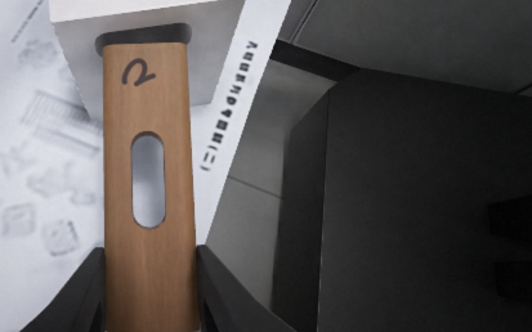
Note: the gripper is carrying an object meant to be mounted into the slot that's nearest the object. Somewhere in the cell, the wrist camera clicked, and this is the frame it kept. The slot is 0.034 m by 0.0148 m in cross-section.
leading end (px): (144, 49)
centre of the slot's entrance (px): (143, 41)
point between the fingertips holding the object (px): (150, 261)
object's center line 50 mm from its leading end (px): (148, 197)
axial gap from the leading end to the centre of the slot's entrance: 4 mm
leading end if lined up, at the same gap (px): (145, 50)
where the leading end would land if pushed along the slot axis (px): (143, 41)
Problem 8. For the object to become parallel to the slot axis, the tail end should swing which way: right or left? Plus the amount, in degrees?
right, 8 degrees
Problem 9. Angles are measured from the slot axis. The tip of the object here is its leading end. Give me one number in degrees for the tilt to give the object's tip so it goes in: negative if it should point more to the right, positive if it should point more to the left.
+8°
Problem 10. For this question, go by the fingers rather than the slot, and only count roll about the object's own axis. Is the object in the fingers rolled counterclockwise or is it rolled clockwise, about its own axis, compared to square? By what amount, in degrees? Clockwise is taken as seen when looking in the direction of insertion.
0 degrees
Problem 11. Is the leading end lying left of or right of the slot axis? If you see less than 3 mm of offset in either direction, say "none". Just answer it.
none
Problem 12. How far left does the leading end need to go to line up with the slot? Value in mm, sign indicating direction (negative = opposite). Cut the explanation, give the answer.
0
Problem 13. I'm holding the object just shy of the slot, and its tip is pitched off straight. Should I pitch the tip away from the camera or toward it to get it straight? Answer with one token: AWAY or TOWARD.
AWAY
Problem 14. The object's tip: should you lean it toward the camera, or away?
away
